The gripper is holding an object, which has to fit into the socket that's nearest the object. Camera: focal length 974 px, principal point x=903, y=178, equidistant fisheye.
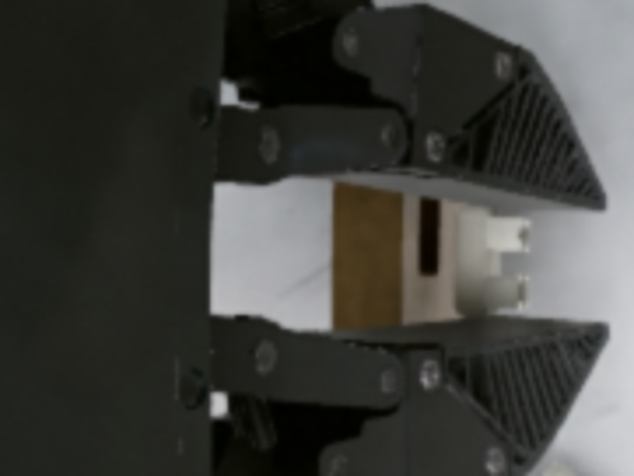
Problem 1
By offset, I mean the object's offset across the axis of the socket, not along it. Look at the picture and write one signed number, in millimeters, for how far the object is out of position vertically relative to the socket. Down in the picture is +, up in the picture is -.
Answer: +9 mm
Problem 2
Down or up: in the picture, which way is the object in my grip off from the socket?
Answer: down
